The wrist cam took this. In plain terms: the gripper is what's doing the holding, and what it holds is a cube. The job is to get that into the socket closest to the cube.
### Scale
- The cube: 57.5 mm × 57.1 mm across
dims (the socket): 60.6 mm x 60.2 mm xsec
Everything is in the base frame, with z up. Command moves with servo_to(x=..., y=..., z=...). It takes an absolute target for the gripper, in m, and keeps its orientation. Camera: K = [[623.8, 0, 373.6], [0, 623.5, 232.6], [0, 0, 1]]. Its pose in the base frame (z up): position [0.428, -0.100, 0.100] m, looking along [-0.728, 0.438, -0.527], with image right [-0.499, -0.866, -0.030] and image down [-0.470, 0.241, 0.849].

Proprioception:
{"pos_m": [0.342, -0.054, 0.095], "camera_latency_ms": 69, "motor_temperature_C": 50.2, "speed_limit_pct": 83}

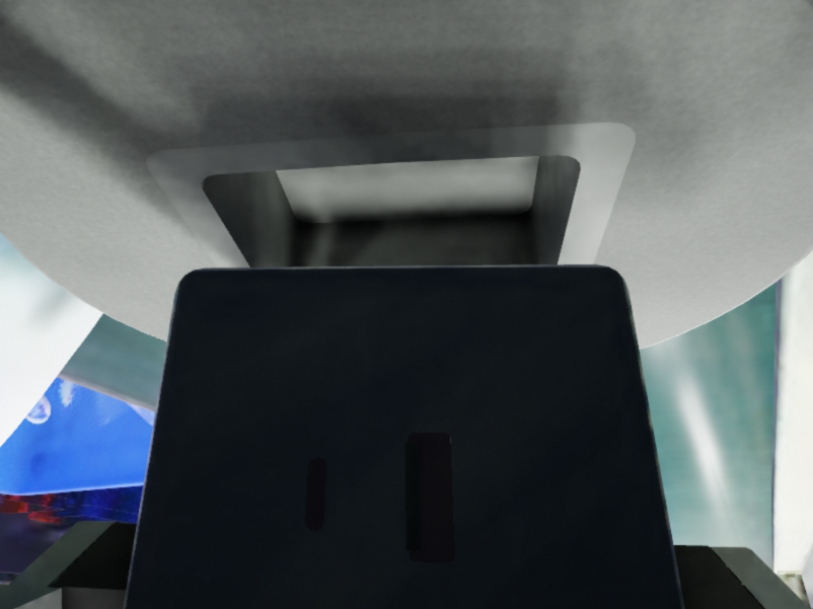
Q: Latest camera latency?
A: 69 ms
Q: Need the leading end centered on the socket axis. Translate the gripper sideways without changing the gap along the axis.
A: servo_to(x=0.334, y=-0.049, z=0.095)
